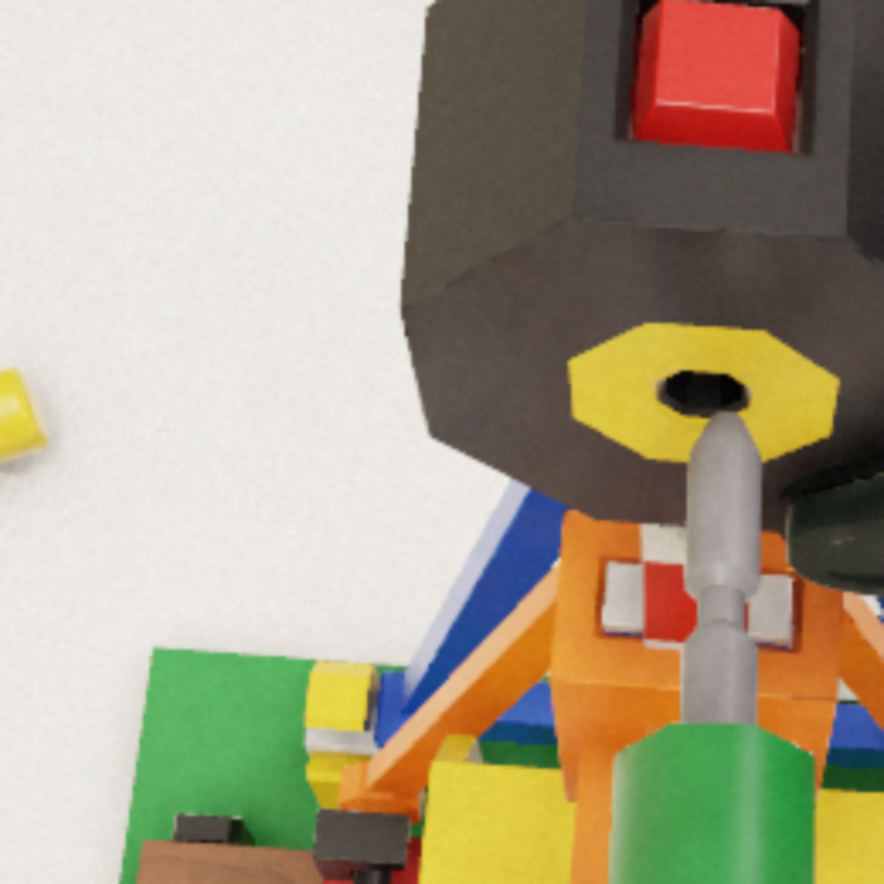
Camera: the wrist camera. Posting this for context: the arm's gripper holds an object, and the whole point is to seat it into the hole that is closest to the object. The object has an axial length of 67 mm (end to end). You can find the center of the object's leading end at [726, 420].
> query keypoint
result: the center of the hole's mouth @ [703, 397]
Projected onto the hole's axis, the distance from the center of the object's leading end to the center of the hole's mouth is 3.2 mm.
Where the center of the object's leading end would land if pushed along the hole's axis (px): [728, 385]
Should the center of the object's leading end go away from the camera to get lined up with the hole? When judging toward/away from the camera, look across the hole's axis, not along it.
Yes
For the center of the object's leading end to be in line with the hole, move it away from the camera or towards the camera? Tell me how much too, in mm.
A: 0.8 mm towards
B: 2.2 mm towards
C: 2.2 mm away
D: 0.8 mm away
C
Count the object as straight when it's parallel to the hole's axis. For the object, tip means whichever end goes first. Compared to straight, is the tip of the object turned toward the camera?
No
